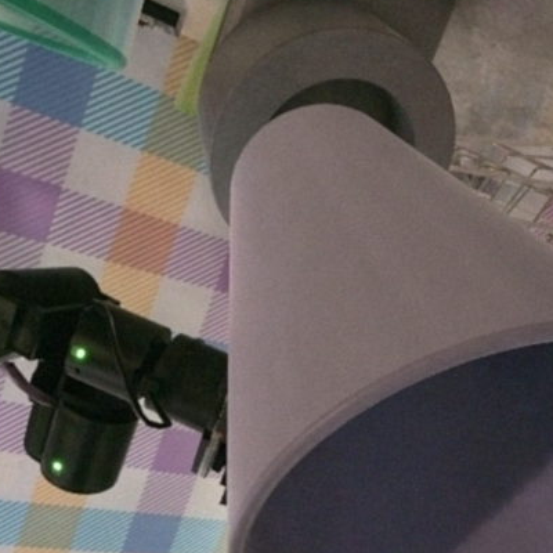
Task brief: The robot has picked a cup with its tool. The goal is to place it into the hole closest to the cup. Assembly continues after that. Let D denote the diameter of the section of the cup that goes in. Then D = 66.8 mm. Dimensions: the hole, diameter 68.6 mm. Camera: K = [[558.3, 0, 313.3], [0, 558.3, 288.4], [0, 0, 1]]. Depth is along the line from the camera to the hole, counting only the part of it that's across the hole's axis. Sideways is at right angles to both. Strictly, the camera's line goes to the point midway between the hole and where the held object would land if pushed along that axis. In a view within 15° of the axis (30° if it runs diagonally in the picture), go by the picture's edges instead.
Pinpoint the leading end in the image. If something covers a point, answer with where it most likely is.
(316, 188)
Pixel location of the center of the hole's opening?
(336, 162)
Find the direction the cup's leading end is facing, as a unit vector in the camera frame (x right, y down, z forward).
[-0.22, -0.59, 0.78]
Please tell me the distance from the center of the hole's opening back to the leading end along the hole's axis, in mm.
33.4
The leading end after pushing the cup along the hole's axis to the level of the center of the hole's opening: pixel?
(296, 149)
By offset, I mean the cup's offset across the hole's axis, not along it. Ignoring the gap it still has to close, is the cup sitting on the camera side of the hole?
Yes
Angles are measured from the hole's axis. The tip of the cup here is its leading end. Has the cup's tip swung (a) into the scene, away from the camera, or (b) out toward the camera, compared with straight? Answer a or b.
a
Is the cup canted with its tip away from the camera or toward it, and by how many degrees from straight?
Tip away from the camera, 2°
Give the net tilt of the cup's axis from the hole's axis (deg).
2
